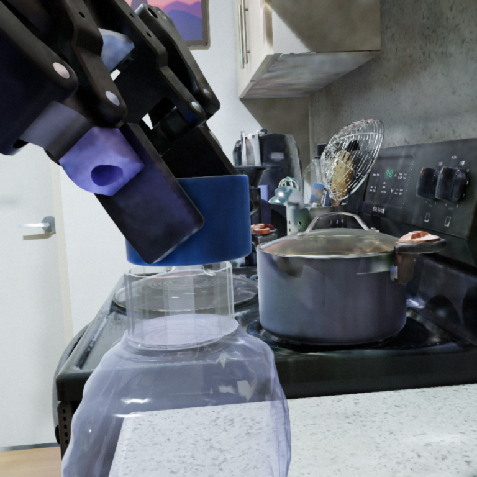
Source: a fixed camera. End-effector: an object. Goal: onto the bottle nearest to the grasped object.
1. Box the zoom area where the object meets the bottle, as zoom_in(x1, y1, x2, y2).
zoom_in(40, 110, 310, 380)
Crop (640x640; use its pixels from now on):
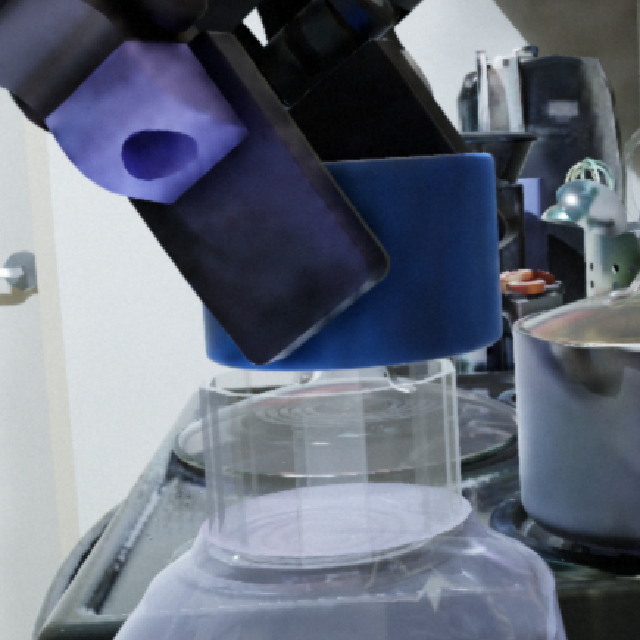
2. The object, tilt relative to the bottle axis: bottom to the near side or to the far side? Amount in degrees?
1° to the near side
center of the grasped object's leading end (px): (355, 349)
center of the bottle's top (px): (327, 373)
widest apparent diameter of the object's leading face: 297 px
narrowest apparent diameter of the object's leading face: 39 px
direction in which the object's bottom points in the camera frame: [0.05, 0.99, 0.11]
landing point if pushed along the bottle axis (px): (356, 370)
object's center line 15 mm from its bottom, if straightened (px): (349, 244)
